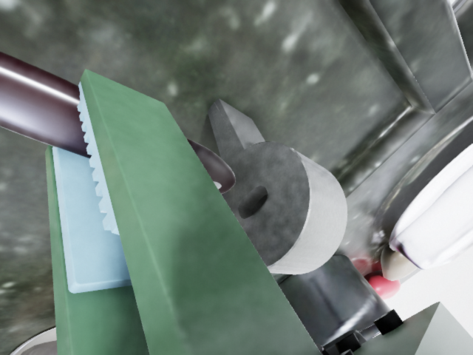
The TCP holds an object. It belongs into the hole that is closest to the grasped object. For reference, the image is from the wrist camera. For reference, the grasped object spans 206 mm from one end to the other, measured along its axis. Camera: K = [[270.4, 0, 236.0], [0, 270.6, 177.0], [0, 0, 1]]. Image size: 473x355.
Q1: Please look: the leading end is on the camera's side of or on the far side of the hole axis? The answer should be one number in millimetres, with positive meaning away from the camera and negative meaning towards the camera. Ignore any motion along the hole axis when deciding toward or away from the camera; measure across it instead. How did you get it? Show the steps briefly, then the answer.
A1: Leading end at (230, 185), hole at (252, 202)
Gap along the axis ≈ 19.8 mm
Pushed straight in, it lands at (262, 196)
Its miss has a component of 7.3 px towards the camera
Scale that way ≈ 1.61 px/mm
Offset = 7.3 / 1.61 = 4.5 mm
=> -4.5

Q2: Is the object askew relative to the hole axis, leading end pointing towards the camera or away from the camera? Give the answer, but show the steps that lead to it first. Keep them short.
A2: Leading end at (230, 185)
50 mm back along its center line: (102, 132)
If it were straight, that would be at (103, 139)
The difference has a component of 3.7 px away from the camera
At about 0.95 px/mm, that's 3.7 / 0.95 = 3.9 mm
Its tail end leans asin(3.9 / 50) = 4° that way, so its leading end points towards the camera
=> towards

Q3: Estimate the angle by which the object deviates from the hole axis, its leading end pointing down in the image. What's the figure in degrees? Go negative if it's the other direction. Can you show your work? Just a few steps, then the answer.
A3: Leading end at (230, 185)
50 mm back along its center line: (102, 132)
If it were straight, that would be at (103, 139)
The difference has a component of 6.3 px up in the image
At about 3.49 px/mm, that's 6.3 / 3.49 = 1.8 mm
Its tail end leans asin(1.8 / 50) = 2° that way, so its leading end points down in the image
=> 2

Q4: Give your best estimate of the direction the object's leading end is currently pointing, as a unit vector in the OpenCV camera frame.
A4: [0.74, 0.32, 0.59]

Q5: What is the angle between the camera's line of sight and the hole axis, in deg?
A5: 44 degrees
